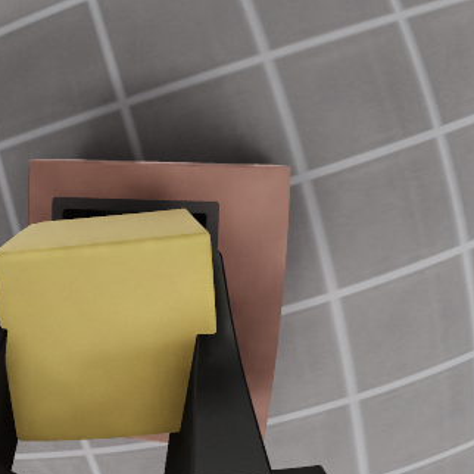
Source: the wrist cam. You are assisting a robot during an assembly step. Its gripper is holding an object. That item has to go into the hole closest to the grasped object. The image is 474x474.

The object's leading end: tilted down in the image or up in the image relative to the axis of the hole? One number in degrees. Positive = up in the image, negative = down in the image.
0

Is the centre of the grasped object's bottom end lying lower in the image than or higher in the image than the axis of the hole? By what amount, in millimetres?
0.4 mm higher

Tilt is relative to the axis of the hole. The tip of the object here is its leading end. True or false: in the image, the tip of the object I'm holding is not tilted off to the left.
False

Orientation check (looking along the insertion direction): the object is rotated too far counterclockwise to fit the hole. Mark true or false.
True

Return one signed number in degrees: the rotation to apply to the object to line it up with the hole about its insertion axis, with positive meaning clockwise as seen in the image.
6

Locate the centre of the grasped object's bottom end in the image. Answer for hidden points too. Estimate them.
(115, 290)

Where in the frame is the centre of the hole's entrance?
(130, 283)

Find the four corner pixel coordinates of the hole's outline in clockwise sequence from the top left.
(62, 206), (207, 213), (198, 356), (60, 342)

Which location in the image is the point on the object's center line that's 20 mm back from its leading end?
(111, 319)

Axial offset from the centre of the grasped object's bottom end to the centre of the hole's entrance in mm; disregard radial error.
8.9 mm

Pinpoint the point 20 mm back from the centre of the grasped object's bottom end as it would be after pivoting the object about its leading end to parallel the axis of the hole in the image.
(89, 317)

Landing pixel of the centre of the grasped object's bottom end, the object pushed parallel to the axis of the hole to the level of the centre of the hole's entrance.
(123, 281)
